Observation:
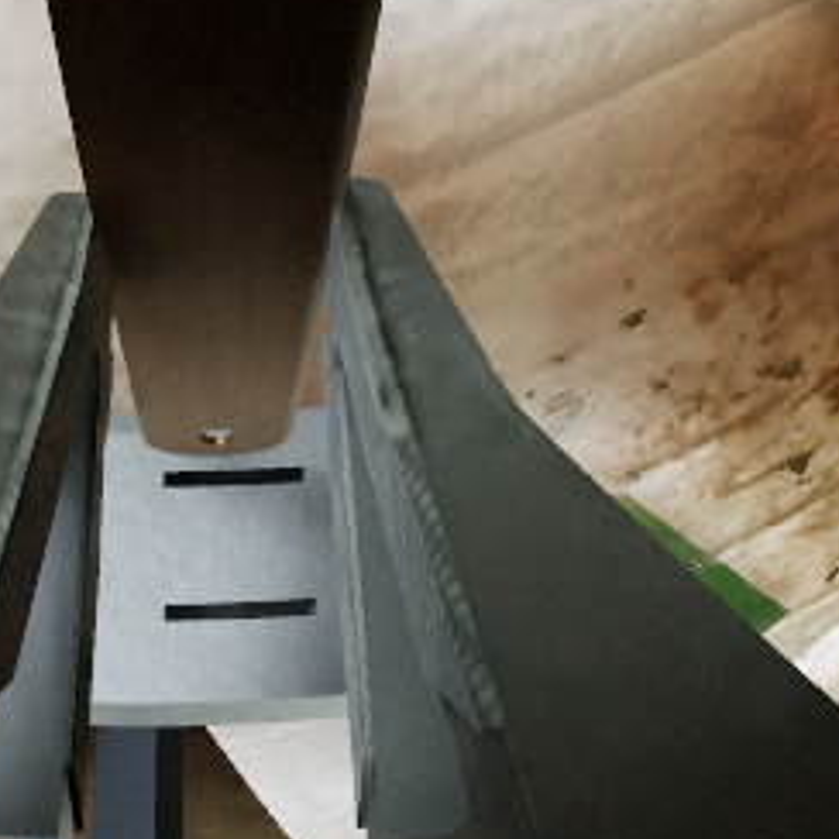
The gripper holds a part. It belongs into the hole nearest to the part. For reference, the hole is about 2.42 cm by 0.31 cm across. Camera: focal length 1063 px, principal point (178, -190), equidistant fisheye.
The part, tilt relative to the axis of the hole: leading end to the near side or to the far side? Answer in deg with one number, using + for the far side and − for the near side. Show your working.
Leading end at (217, 452)
50 mm back along its center line: (217, 356)
If it were straight, that would be at (221, 309)
The difference has a component of 45.4 px to the near side
At about 6.9 px/mm, that's 45.4 / 6.9 = 6.6 mm
Its rear end leans asin(6.6 / 50) = 8° that way, so its leading end points to the far side
Answer: 8
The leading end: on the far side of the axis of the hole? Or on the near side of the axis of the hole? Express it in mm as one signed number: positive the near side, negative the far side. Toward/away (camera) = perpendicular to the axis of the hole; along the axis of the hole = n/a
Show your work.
Leading end at (217, 452), hole at (234, 477)
Gap along the axis ≈ 10.7 mm
Pushed straight in, it lands at (217, 474)
Its miss has a component of 2.4 px to the far side
Scale that way ≈ 5.18 px/mm
Offset = 2.4 / 5.18 = 0.5 mm
Answer: -0.5
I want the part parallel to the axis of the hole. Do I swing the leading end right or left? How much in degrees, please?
0 degrees
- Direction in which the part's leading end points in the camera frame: [0.03, 0.75, 0.66]
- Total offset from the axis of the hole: 3.0 mm
